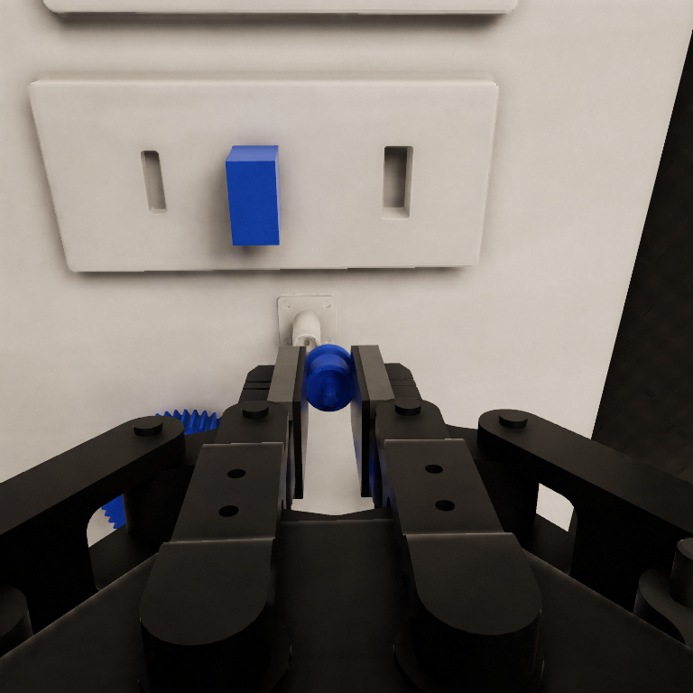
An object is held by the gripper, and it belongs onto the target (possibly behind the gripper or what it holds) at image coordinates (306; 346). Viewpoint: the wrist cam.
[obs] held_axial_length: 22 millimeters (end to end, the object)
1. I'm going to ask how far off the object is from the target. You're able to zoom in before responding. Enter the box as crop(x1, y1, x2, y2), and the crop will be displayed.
crop(230, 260, 420, 450)
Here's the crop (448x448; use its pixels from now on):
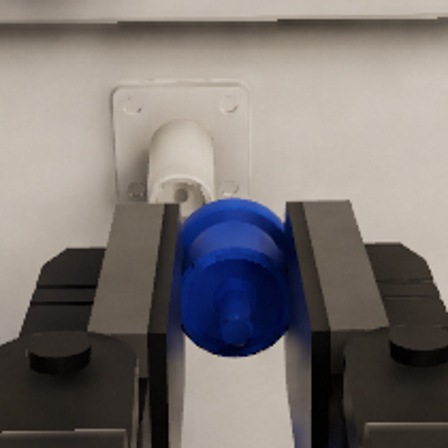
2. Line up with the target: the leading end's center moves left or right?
Left
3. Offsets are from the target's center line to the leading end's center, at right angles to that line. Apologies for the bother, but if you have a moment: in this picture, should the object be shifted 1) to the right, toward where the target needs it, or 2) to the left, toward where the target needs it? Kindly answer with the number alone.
2
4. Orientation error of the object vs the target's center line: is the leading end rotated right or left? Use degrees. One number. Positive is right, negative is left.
+1
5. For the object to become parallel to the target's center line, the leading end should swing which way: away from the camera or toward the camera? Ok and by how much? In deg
Toward, 10°
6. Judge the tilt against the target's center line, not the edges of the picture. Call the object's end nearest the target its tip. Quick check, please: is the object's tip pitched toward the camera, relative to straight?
No
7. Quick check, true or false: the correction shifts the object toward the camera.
False
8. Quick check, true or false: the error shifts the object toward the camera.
True
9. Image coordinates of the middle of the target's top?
(180, 204)
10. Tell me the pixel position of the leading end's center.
(233, 253)
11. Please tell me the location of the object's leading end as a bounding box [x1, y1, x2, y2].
[172, 196, 293, 308]
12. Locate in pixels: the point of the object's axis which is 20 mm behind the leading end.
(235, 325)
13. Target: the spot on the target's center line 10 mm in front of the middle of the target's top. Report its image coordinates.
(180, 247)
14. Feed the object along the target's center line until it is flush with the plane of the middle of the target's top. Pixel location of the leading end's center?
(230, 185)
